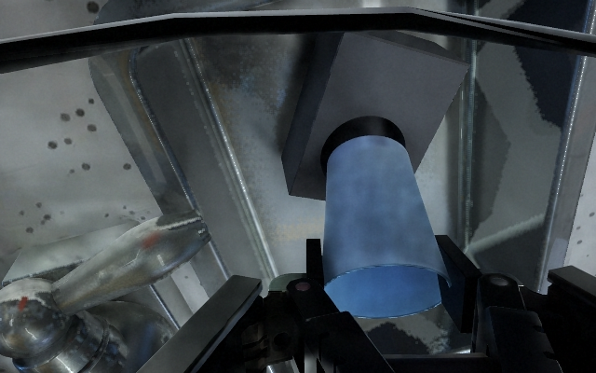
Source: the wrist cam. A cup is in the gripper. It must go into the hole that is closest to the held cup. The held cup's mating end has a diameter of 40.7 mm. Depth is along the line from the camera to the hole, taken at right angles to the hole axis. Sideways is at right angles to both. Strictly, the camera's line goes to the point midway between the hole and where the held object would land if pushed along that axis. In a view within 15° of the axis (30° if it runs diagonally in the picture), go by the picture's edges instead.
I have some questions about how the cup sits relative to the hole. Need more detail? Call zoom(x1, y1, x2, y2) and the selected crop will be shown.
zoom(240, 30, 500, 290)
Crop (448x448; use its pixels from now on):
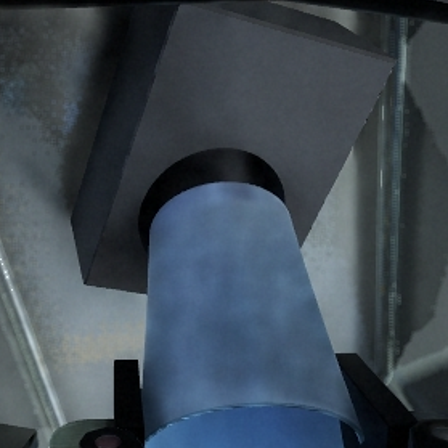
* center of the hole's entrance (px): [212, 217]
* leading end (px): [219, 229]
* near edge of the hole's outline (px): [180, 159]
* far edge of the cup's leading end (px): [244, 267]
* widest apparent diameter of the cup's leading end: 142 px
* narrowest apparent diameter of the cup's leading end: 92 px
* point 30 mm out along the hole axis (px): [244, 276]
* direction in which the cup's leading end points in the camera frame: [0.01, -0.78, 0.63]
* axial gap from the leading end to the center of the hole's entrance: 7 mm
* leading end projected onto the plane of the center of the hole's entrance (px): [212, 217]
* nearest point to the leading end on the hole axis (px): [219, 229]
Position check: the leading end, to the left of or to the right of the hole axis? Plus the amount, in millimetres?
0 mm
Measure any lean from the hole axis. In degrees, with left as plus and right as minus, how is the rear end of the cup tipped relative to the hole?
+16°
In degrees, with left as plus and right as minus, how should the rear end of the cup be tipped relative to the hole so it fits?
-16°
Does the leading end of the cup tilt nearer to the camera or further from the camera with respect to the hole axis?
nearer
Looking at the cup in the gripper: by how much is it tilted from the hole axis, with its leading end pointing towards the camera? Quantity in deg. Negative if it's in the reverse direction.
11
